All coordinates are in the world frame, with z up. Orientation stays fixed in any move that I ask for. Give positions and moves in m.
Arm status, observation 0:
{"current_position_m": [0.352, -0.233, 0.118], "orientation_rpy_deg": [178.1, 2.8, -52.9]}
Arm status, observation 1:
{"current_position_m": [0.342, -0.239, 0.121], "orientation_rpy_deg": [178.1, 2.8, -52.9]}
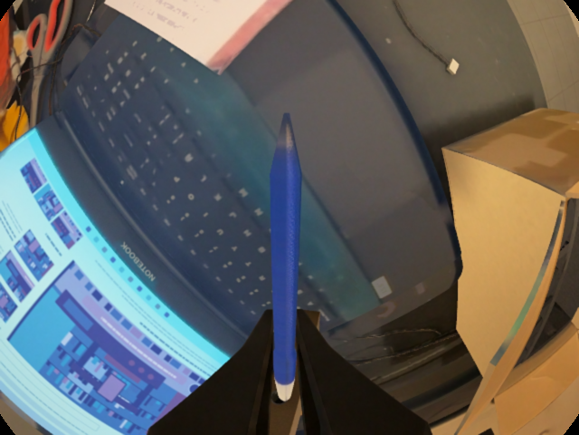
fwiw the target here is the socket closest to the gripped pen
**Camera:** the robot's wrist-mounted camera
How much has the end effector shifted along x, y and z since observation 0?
[-0.010, -0.006, 0.003]
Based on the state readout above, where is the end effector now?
[0.342, -0.239, 0.121]
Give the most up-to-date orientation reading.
[178.1, 2.8, -52.9]
